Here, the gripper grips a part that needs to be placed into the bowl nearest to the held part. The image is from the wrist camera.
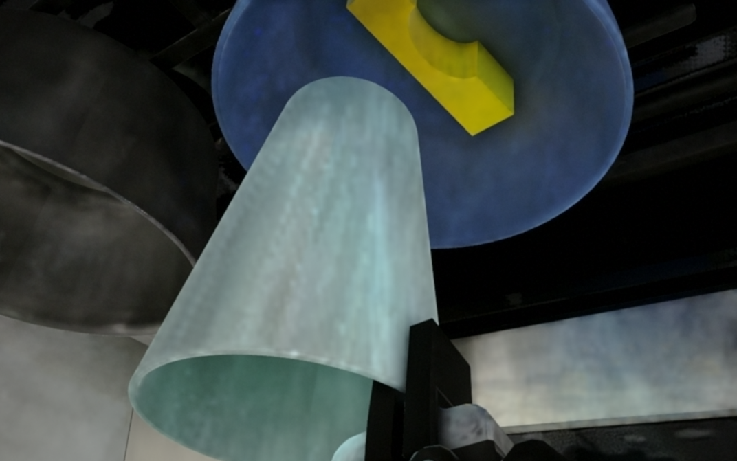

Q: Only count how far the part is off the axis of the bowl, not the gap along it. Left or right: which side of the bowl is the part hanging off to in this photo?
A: left
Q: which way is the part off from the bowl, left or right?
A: left
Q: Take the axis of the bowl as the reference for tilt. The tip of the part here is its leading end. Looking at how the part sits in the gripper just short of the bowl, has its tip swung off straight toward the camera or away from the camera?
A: Its tip has swung 6° away from the camera.
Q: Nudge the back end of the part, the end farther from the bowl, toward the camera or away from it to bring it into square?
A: Away from it
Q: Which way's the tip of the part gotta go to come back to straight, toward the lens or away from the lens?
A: Toward
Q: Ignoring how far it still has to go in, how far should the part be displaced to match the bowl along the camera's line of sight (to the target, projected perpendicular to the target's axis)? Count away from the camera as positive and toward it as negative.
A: +1.0 mm
